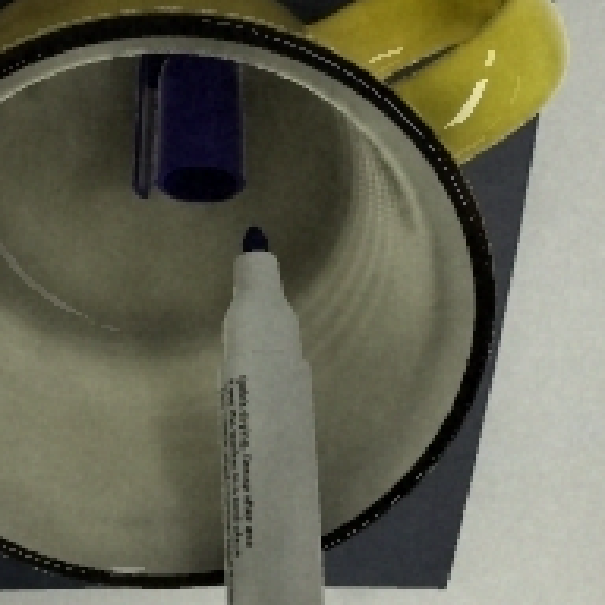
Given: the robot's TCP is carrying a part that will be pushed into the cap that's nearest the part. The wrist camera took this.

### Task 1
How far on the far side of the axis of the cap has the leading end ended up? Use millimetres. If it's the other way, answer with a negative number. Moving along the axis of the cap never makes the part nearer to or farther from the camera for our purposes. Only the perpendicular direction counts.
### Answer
-3.1
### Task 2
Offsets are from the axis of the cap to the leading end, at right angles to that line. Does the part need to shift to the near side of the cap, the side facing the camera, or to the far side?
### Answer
far
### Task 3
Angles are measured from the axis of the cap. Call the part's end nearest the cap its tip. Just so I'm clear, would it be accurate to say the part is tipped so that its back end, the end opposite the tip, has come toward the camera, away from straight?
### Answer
Yes
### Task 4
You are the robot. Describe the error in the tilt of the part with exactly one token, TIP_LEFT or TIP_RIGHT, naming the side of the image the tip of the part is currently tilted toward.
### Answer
TIP_LEFT
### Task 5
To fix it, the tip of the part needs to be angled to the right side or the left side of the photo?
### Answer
It needs to be angled to the right side.
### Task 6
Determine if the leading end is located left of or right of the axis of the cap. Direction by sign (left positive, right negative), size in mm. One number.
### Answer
-9.2
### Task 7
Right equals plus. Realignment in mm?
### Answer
-9.2 mm
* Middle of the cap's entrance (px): [200, 184]
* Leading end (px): [253, 226]
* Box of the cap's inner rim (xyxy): [162, 166, 238, 201]
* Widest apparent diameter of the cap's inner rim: 75 px
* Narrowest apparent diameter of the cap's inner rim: 35 px
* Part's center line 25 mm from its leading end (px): [262, 352]
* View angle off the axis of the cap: 61°
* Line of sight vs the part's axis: 56°
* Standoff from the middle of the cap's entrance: 10.1 mm
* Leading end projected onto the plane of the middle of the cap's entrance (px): [253, 176]
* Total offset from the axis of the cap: 9.7 mm
